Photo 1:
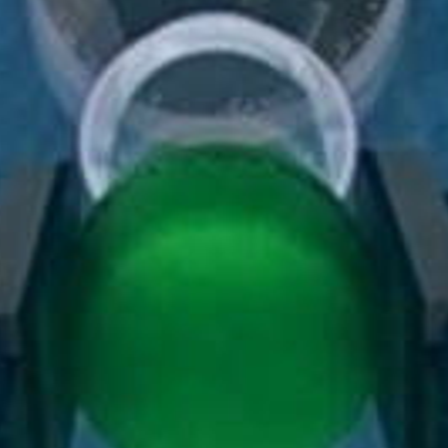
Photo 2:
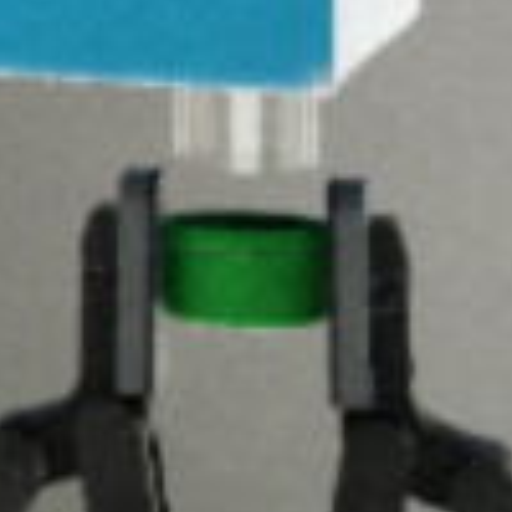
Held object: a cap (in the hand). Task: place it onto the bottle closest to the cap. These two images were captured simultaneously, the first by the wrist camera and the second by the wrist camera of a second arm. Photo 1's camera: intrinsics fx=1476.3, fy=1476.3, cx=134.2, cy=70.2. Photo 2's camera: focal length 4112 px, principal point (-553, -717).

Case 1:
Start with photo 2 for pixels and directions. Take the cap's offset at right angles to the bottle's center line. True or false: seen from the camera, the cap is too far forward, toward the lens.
False
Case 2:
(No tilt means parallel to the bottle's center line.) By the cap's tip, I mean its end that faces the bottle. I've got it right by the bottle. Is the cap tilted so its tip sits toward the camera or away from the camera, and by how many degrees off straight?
Tip away from the camera, 4°
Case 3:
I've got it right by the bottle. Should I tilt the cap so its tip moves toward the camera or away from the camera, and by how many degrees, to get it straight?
Tip toward the camera, 4°
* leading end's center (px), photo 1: (219, 279)
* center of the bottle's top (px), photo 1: (218, 214)
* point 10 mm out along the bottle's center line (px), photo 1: (218, 260)
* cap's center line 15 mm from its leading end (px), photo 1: (222, 351)
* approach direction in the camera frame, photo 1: [0.05, -0.39, 0.92]
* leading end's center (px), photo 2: (245, 221)
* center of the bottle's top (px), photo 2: (245, 160)
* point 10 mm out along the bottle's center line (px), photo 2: (245, 217)
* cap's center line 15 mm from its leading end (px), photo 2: (246, 307)
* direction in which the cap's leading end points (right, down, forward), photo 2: [0.01, -0.99, 0.10]
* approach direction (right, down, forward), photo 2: [0.01, -1.00, 0.03]
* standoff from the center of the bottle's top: 11.1 mm
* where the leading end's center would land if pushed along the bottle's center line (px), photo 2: (245, 158)
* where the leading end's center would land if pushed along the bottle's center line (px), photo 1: (218, 227)
